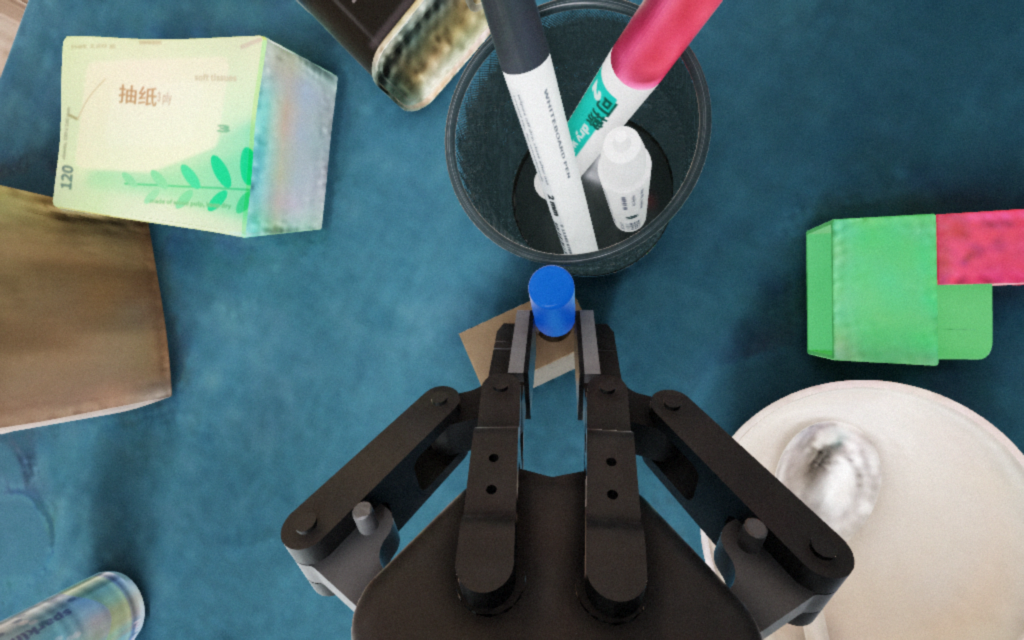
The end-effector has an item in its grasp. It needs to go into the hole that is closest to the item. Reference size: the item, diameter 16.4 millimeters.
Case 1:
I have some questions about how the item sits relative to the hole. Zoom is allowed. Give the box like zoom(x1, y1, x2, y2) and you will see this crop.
zoom(460, 220, 630, 390)
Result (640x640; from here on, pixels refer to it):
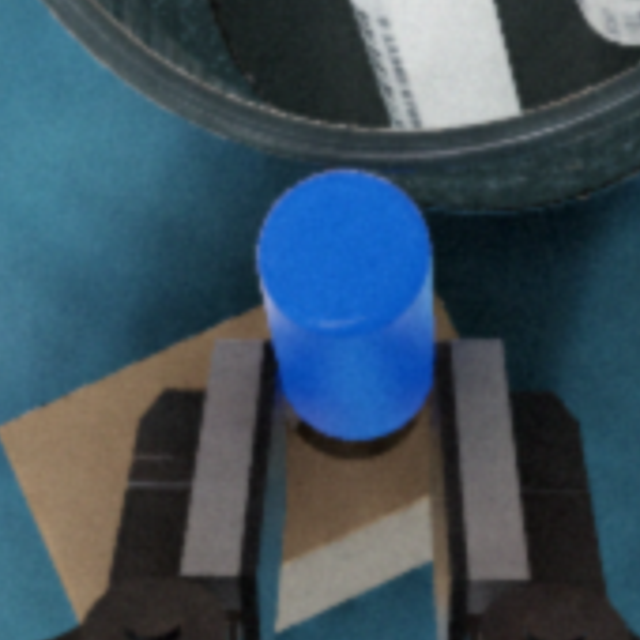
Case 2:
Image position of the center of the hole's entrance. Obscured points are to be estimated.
x=353, y=390
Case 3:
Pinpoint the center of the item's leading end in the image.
x=356, y=363
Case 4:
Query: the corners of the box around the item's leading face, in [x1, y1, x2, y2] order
[278, 288, 435, 440]
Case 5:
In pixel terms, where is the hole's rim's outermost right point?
x=425, y=384
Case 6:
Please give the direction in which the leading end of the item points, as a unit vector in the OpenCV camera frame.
[0.11, 0.22, 0.97]
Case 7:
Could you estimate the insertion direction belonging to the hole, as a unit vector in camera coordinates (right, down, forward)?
[0.11, 0.30, 0.95]
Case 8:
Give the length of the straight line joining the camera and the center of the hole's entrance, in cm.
21.7 cm
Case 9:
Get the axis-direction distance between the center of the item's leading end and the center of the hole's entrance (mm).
26.9
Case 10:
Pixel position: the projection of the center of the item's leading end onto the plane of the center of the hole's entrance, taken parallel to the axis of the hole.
x=361, y=433
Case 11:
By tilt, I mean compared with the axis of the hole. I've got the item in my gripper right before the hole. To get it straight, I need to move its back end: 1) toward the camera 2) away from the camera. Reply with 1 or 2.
2
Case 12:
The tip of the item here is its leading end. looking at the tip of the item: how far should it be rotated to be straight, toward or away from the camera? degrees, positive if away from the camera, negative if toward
-5°
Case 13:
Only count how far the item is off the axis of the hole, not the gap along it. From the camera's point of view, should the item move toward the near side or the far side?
Toward the far side.
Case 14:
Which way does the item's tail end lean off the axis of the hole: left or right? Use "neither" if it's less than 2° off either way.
neither
